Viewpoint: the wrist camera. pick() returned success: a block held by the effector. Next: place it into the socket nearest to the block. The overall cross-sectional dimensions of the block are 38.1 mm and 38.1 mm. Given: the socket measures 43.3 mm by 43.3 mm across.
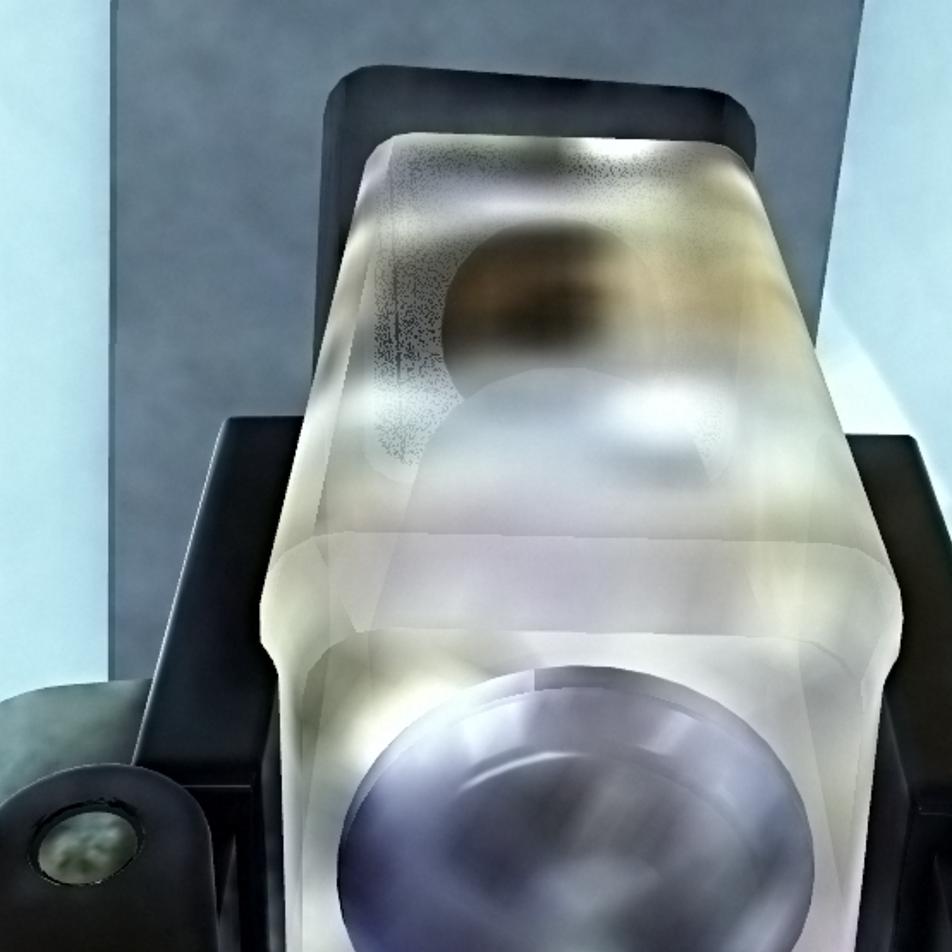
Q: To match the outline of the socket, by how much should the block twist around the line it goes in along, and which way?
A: Clockwise, 2°.

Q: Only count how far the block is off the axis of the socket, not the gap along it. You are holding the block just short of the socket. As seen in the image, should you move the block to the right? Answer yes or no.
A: No

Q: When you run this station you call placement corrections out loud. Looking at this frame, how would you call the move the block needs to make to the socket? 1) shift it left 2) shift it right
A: 1

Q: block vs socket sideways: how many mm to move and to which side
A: 2.4 mm, left

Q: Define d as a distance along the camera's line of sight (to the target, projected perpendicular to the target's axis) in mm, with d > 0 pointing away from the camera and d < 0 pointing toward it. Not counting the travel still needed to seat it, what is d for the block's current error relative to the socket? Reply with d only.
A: 1.8

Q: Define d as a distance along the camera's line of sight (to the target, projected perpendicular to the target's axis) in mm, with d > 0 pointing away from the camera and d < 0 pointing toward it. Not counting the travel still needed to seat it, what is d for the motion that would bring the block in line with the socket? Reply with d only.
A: -1.8

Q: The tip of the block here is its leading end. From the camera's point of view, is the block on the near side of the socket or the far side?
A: The far side.
